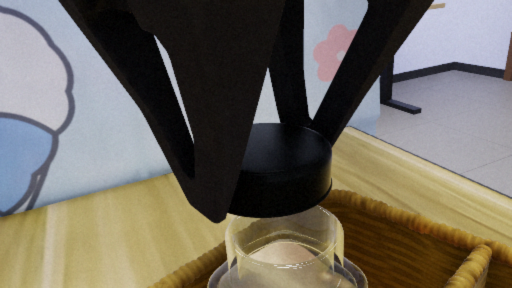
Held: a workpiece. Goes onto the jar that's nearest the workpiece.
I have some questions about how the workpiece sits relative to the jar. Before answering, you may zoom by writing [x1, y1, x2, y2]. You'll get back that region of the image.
[130, 48, 370, 288]
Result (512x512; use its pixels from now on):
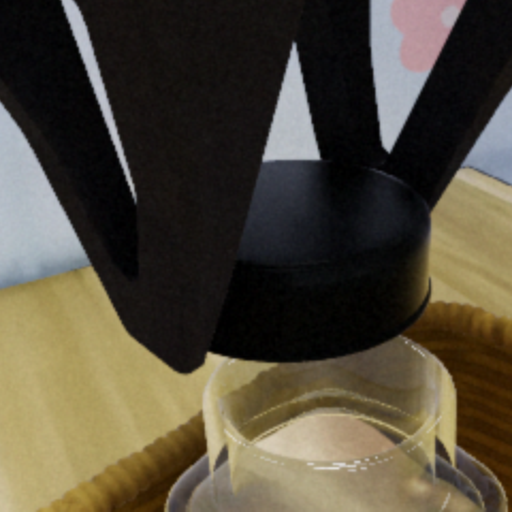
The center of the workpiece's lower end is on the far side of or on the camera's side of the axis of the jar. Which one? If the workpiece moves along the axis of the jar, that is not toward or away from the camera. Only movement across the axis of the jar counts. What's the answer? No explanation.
far side
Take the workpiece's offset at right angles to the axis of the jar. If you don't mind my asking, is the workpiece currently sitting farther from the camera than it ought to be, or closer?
farther
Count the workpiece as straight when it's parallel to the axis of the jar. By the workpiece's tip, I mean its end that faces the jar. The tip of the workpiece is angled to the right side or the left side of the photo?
It is angled to the left side.
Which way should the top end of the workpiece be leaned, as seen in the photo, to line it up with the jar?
Left
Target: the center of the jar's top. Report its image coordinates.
(326, 384)
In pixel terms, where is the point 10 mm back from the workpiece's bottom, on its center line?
(286, 225)
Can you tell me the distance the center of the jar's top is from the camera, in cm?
12.5 cm
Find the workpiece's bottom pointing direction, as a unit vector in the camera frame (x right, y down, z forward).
[0.03, 0.92, 0.39]
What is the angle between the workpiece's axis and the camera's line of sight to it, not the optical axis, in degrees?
61°
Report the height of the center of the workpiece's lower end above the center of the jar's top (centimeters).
1.2 cm
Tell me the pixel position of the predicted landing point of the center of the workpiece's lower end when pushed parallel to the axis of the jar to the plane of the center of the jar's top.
(293, 350)
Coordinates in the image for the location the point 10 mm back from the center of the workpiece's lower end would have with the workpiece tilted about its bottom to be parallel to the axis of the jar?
(283, 225)
